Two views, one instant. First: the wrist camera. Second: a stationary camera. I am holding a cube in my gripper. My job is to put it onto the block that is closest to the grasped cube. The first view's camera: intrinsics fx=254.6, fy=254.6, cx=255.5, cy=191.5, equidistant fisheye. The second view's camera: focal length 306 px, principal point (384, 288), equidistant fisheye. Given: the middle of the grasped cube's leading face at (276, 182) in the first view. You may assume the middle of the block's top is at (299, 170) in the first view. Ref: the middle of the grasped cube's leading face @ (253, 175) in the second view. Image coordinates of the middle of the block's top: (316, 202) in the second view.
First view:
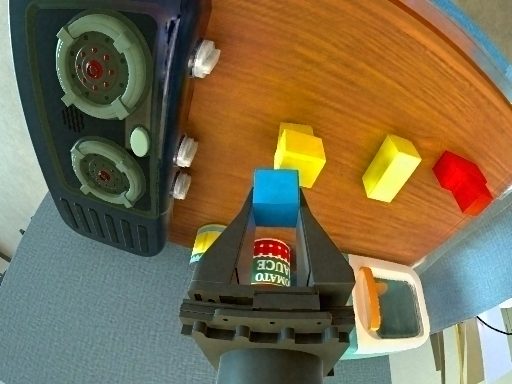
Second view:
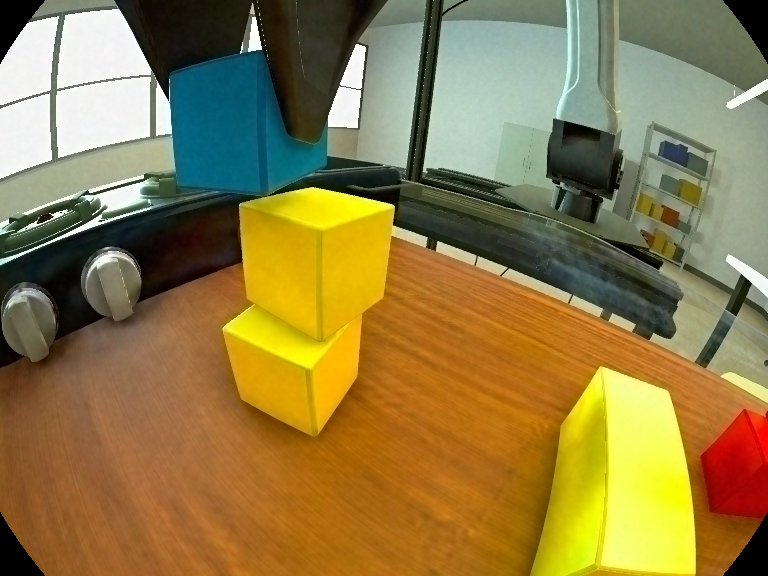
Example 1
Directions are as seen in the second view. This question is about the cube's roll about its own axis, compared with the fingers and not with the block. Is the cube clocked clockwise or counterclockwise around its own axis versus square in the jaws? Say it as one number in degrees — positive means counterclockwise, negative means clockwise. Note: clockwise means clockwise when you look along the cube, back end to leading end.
-1
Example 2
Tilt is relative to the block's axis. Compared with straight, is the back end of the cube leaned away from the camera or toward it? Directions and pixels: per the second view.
Toward the camera
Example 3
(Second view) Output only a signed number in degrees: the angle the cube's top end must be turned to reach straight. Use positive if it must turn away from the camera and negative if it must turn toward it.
5
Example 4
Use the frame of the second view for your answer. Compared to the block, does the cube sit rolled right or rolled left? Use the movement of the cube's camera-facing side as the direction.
right
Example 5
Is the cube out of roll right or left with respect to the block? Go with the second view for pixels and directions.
right
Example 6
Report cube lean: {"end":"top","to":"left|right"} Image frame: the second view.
{"end":"top","to":"left"}
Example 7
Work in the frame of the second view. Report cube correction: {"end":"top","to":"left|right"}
{"end":"top","to":"right"}
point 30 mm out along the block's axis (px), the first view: (300, 201)
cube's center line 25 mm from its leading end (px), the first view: (275, 211)
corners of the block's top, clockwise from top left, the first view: (284, 149), (326, 161), (311, 189), (273, 180)
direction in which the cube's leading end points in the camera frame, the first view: [0.08, -0.79, 0.61]
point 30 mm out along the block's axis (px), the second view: (323, 84)
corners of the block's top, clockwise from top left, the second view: (235, 203), (312, 186), (396, 204), (322, 228)
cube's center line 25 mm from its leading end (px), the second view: (250, 78)
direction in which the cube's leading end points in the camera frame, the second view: [-0.08, 0.82, 0.57]
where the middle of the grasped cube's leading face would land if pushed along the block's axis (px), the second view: (253, 200)
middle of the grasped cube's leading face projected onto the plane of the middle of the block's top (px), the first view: (276, 175)
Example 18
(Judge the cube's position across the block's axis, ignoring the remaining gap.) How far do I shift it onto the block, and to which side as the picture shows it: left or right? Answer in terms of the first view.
16 mm to the right
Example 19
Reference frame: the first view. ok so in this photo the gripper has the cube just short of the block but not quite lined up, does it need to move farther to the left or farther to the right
farther to the right
